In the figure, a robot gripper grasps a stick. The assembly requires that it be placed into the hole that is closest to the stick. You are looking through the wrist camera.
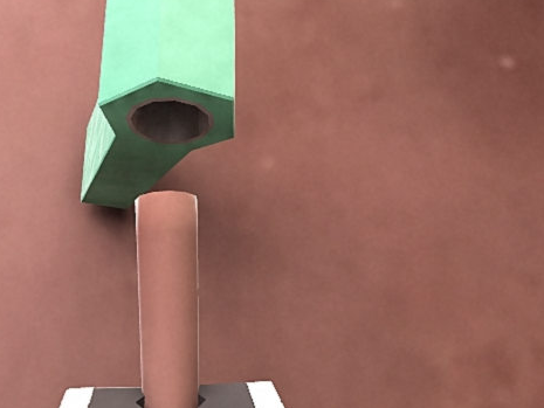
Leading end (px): x=166, y=200
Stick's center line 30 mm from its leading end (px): x=171, y=361
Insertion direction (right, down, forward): [0.03, -0.97, 0.24]
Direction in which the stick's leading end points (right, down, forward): [-0.03, -0.98, 0.17]
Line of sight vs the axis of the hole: 61°
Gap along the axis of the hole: 20 mm
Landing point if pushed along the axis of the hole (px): x=170, y=104
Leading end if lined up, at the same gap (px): x=166, y=212
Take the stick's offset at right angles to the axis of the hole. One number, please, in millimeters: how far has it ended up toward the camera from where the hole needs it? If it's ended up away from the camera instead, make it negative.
+7 mm
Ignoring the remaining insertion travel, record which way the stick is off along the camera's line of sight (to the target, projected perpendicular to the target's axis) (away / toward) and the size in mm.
Toward, 7 mm
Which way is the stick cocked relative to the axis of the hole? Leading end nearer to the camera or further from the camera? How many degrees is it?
Nearer, 4°
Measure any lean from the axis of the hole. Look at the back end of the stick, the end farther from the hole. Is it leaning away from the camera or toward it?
Away
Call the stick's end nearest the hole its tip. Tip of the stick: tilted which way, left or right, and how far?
4° to the left
